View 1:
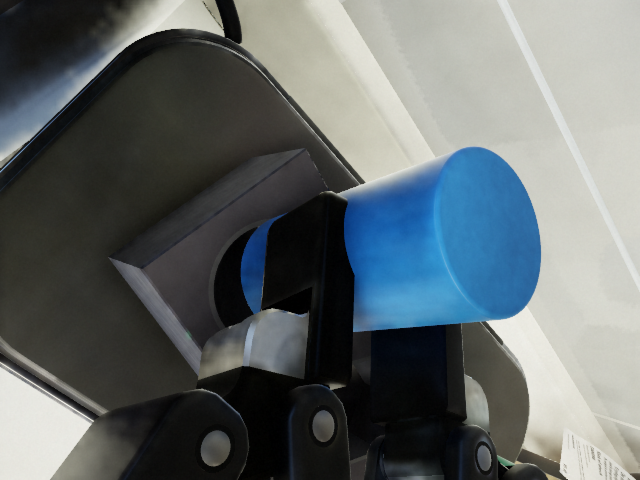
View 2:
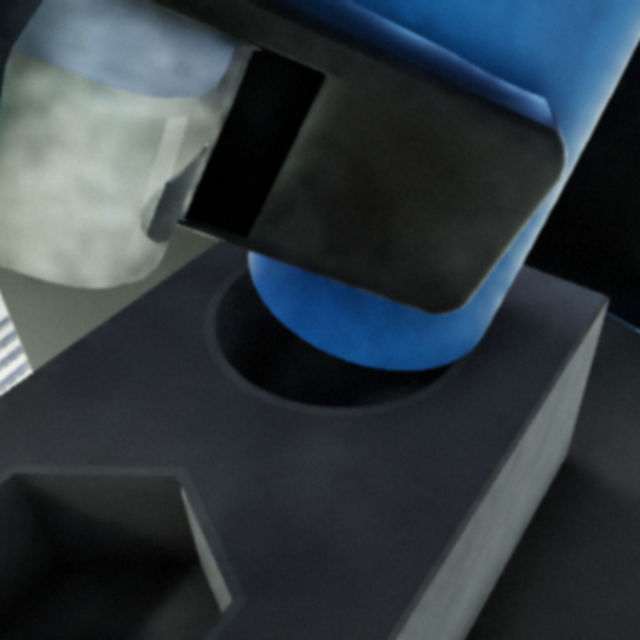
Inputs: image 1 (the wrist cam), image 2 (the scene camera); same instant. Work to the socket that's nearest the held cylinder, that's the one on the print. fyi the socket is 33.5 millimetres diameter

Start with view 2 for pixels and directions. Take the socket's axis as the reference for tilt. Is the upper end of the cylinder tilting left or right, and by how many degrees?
Right, 14 degrees
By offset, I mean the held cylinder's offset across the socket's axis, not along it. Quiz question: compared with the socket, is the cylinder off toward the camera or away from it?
Toward it
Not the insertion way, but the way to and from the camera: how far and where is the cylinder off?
0.7 mm too close to the camera
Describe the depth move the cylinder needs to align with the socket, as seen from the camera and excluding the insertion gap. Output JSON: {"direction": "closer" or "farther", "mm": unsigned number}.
{"direction": "farther", "mm": 0.7}
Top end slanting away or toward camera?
toward
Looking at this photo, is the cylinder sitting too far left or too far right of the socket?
It's sitting too far right.
